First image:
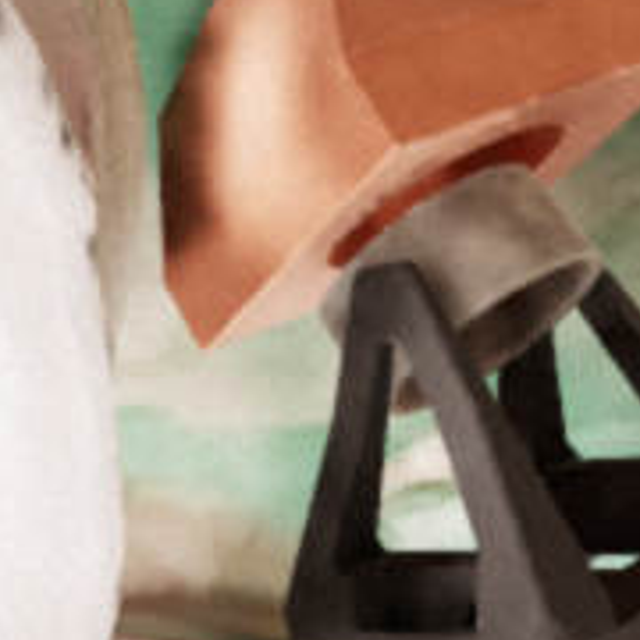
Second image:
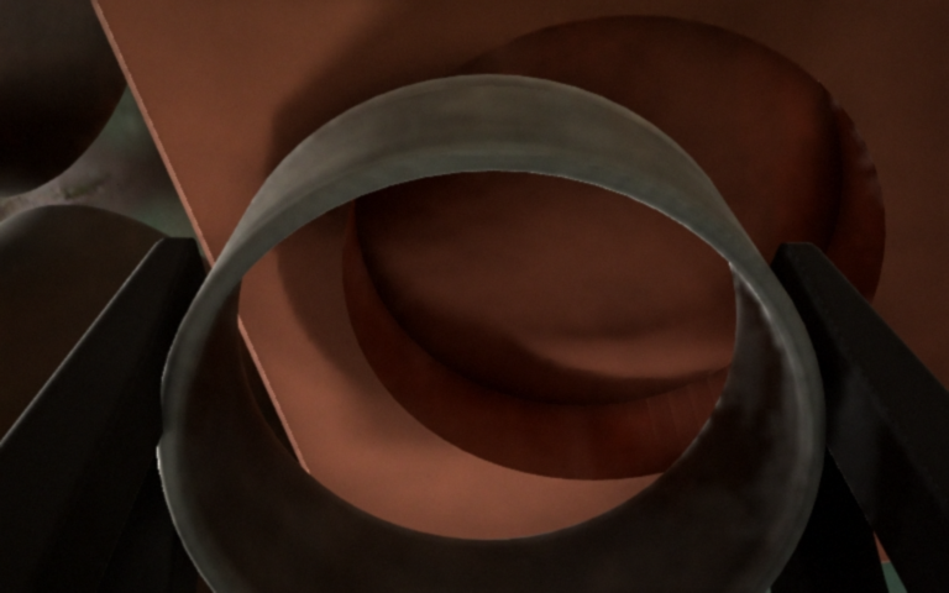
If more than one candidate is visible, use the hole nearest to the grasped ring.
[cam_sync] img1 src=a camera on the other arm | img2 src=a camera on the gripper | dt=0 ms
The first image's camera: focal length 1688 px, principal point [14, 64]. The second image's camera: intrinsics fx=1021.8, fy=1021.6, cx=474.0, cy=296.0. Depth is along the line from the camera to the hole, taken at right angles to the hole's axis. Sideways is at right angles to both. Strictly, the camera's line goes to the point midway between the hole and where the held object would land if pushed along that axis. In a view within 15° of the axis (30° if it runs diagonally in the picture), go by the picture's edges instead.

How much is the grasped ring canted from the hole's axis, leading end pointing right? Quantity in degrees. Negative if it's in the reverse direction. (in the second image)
-1
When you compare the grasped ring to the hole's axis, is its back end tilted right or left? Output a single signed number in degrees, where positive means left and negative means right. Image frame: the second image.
-1
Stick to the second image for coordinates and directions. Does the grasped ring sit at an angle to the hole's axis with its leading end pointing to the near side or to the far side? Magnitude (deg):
far side, 8 degrees
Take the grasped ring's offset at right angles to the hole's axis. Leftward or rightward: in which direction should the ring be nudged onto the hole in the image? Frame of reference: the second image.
Rightward
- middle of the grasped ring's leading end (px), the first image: [423, 246]
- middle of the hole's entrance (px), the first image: [445, 199]
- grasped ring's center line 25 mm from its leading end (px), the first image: [493, 335]
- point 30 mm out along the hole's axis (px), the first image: [517, 311]
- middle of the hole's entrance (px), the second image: [611, 280]
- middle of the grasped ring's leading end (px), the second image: [487, 336]
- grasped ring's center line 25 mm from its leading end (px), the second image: [491, 466]
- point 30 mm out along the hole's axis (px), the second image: [650, 454]
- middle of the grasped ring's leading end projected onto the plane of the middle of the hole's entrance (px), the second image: [486, 292]
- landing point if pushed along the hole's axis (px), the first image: [402, 212]
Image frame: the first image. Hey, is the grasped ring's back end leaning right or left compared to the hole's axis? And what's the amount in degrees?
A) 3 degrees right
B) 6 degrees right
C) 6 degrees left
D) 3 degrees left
B
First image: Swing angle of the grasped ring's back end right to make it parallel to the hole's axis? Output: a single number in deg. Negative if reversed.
-6
